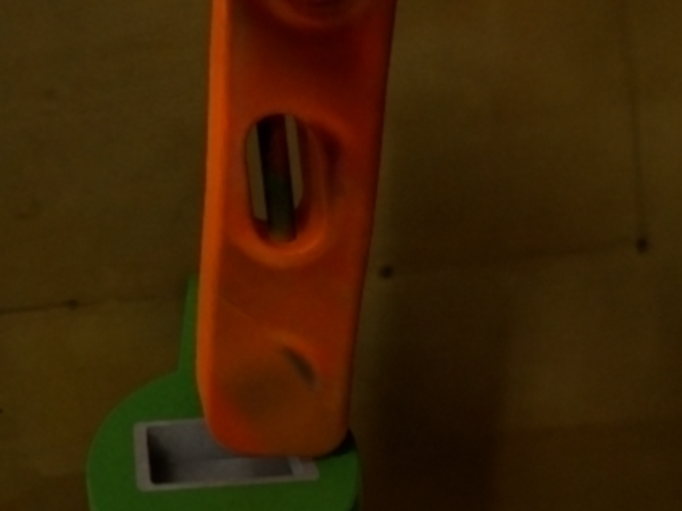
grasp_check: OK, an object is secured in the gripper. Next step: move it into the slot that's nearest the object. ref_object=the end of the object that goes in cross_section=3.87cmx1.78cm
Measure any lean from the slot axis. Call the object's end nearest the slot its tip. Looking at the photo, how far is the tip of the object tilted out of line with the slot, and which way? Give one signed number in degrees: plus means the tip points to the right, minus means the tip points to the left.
-8.3°
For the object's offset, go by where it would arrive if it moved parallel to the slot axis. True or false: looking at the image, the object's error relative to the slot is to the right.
True
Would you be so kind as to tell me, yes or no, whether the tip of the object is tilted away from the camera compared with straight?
Yes
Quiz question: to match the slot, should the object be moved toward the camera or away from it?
Toward it
